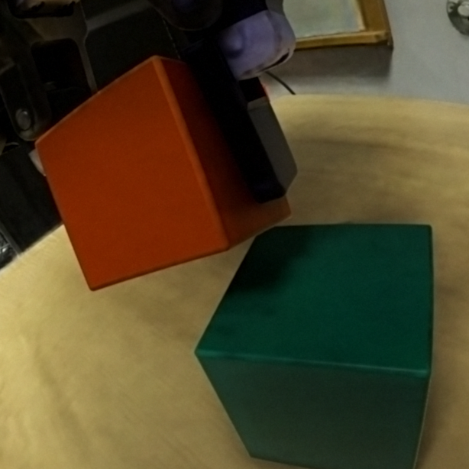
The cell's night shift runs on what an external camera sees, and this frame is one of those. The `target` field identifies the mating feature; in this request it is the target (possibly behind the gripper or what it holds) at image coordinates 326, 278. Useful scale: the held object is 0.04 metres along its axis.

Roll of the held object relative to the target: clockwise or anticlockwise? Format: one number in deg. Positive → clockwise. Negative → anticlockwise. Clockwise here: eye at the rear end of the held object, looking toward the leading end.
-2
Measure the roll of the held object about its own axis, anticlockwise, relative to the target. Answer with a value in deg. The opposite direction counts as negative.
+2
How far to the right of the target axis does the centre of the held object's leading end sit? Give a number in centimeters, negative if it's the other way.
-2.7
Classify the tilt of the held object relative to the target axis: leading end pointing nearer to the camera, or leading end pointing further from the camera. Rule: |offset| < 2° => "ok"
nearer
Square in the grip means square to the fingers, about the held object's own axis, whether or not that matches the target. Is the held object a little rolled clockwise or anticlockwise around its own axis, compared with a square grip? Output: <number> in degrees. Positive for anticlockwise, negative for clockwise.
0
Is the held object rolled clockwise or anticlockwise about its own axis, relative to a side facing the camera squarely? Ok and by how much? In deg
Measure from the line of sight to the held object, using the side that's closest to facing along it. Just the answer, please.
34° clockwise
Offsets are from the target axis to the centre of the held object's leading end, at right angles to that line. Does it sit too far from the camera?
Yes.
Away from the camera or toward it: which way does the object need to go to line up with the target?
toward
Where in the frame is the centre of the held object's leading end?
(196, 250)
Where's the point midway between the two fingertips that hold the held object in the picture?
(203, 216)
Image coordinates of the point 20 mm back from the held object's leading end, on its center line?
(167, 173)
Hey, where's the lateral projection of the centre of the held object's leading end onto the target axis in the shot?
(318, 239)
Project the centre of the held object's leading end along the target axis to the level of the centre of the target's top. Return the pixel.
(211, 284)
